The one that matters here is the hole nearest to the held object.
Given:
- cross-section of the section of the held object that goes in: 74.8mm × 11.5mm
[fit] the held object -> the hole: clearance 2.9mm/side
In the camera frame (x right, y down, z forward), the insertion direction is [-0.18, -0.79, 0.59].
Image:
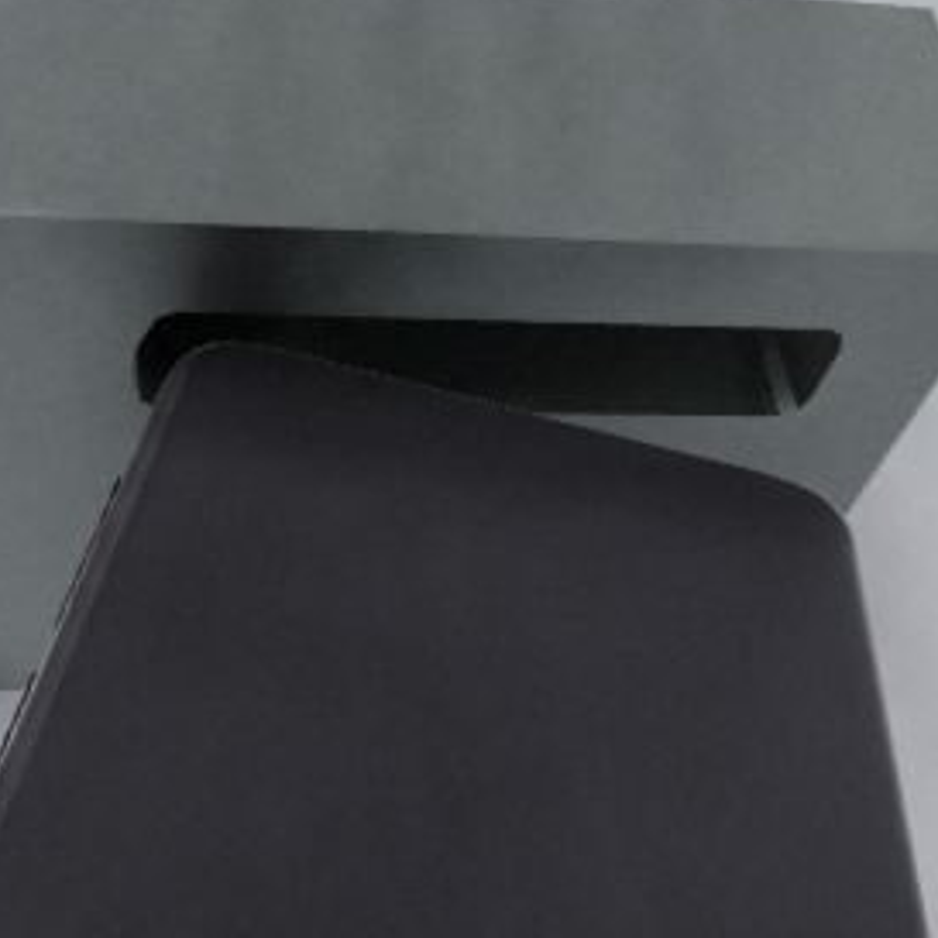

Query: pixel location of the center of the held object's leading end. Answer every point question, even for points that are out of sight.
[510, 445]
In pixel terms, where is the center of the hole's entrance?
[498, 368]
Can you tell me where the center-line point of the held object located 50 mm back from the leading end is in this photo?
[485, 723]
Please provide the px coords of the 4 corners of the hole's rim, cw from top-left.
[142, 310], [852, 330], [799, 416], [123, 408]
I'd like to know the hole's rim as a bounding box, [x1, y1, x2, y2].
[123, 310, 852, 416]
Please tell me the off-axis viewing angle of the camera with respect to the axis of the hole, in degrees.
55°
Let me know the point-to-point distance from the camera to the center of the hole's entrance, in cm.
23.6 cm
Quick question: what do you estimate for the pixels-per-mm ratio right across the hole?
9.0
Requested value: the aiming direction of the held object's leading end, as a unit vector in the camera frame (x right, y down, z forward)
[0.02, -0.43, 0.90]
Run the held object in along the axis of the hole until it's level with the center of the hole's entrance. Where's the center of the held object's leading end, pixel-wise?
[495, 364]
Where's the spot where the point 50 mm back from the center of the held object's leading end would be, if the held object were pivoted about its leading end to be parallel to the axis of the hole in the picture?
[596, 882]
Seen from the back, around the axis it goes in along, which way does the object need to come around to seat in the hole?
Counterclockwise
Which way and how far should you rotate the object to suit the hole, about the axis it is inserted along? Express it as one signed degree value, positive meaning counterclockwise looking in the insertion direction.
+2°
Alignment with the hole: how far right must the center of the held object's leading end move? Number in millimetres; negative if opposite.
0.3
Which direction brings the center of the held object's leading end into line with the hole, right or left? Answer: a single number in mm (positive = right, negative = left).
0.3
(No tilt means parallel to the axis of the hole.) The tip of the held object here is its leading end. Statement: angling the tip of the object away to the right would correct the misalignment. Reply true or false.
false
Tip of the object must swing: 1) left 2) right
1
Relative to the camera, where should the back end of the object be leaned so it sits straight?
Away from the camera
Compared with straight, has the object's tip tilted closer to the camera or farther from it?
Farther from the camera.
